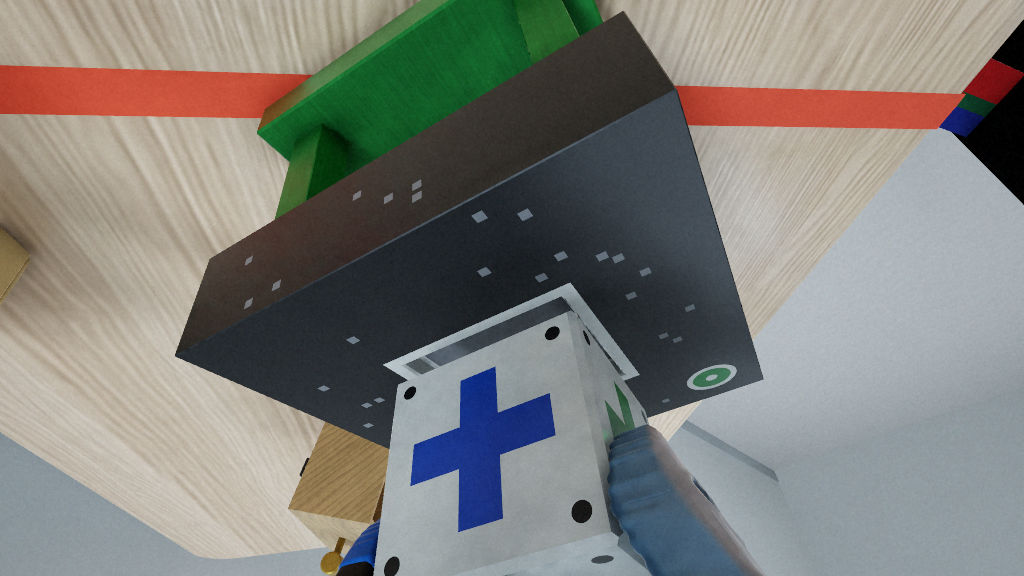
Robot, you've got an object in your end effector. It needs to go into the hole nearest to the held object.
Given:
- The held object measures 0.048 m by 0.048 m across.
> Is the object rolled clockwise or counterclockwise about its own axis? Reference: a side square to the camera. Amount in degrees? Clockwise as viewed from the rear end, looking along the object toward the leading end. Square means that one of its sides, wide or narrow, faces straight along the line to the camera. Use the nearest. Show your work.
Across its leading end, its midline runs from x=450, y=425 to x=613, y=362
Square to the camera, that would run from x=435, y=405 to x=619, y=386
So it's rolled about 25° counterclockwise
Answer: 25° counterclockwise
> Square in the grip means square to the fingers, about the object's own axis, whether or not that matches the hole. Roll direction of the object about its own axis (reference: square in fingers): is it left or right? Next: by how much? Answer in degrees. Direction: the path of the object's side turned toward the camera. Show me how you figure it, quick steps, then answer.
Across its leading end, its midline runs from x=450, y=425 to x=613, y=362
Square in the fingers, that would run from x=451, y=426 to x=612, y=361
So it's rolled about 1° right
Answer: 1° right
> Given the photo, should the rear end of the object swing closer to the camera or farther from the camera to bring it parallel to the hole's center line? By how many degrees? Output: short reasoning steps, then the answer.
If it were straight, the object would be seen about 63° from end-on
It's seen about 55° from end-on
Its rear end leans 63 - 55 = 8° closer to the camera, so its leading end points farther from the camera
Answer: 8° farther
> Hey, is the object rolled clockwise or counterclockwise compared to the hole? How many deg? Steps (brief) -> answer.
Across its leading end, its midline runs from x=450, y=425 to x=613, y=362
Matched to the hole, that would run from x=450, y=425 to x=613, y=363
So it's rolled about 0°
Answer: 0°
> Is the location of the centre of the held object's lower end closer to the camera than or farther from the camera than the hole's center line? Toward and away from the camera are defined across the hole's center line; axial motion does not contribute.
Closer
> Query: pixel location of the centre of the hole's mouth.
x=521, y=370
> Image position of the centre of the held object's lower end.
x=527, y=396
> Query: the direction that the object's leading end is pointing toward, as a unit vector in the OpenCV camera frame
[-0.06, -0.68, 0.73]
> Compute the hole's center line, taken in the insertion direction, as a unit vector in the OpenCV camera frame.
[-0.13, -0.76, 0.64]
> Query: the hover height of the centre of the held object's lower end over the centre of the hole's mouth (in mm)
16.7
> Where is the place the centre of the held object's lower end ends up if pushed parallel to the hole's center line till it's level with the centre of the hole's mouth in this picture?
x=518, y=342
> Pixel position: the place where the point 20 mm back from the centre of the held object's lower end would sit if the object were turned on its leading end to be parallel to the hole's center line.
x=539, y=473
